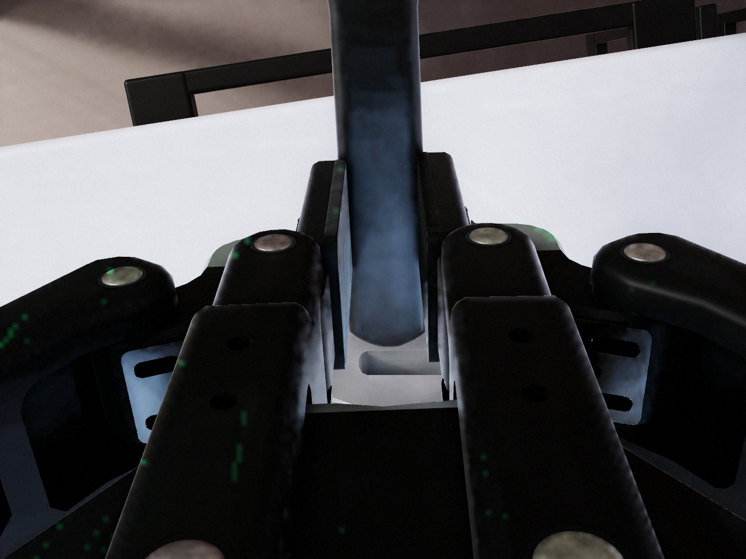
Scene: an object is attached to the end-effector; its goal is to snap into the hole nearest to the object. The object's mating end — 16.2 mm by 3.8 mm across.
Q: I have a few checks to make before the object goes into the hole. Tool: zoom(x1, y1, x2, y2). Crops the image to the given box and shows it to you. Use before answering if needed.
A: zoom(150, 60, 550, 460)
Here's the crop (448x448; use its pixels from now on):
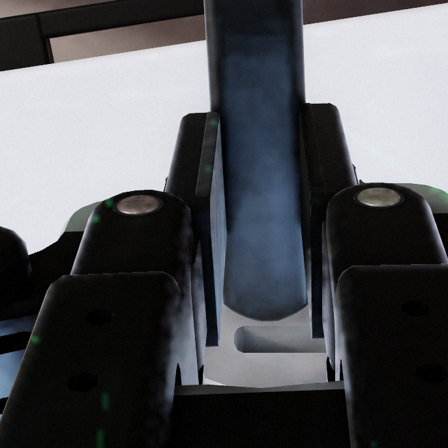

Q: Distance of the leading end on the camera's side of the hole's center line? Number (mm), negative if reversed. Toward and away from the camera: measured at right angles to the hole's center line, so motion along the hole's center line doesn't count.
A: -0.2

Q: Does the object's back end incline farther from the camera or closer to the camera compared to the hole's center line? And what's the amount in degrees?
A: Closer, 2 deg

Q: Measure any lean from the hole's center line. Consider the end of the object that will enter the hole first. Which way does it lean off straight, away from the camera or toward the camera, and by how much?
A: Away from the camera, 2°

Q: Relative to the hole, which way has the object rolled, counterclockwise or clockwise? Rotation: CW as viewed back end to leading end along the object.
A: Clockwise

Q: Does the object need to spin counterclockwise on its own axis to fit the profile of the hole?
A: Yes

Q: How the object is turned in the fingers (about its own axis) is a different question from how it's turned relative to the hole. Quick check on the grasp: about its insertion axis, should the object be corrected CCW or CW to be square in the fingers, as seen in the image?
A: CCW

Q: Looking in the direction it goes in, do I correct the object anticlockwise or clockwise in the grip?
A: anticlockwise

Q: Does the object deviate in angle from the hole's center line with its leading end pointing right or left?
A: Right

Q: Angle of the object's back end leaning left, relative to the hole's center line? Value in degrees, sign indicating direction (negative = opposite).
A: 3

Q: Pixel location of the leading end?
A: (267, 319)

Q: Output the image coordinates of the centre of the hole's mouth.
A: (292, 338)

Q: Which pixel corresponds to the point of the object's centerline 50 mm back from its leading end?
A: (256, 47)

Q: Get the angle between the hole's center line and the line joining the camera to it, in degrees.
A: 56 deg

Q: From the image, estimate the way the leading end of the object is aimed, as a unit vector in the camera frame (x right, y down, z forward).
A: [0.05, 0.87, 0.48]

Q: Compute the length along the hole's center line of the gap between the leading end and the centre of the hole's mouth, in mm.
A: 4.0 mm

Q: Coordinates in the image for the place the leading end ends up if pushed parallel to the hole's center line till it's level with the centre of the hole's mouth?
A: (267, 337)
